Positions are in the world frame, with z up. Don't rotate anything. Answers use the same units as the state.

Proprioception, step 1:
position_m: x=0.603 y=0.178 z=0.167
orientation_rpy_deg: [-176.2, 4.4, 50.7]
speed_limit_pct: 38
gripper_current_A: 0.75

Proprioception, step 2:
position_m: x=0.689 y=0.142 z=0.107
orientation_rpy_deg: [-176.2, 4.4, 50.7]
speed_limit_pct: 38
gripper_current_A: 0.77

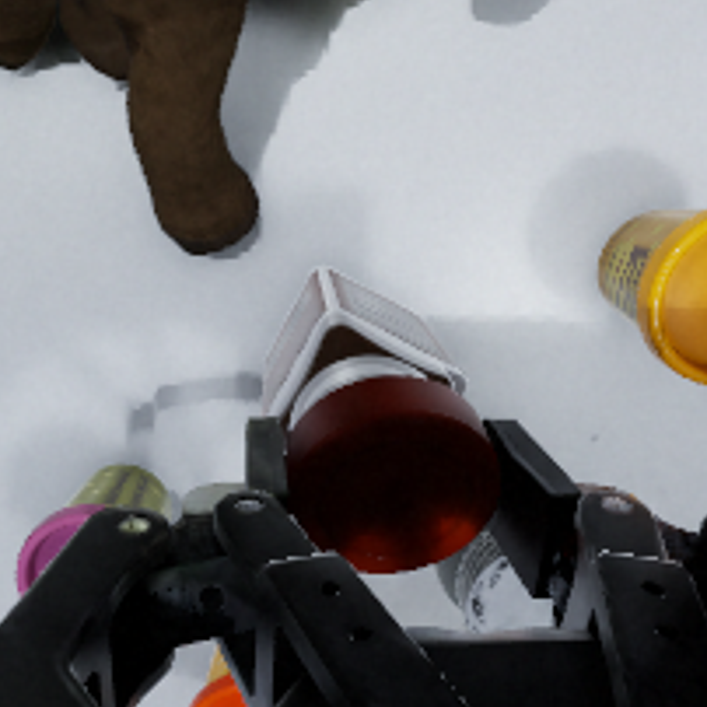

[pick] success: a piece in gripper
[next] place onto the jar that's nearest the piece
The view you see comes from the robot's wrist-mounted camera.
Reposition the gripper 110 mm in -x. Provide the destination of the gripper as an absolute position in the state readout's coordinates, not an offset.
x=0.579 y=0.142 z=0.107
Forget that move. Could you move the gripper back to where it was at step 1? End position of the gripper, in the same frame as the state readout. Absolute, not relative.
x=0.603 y=0.178 z=0.167
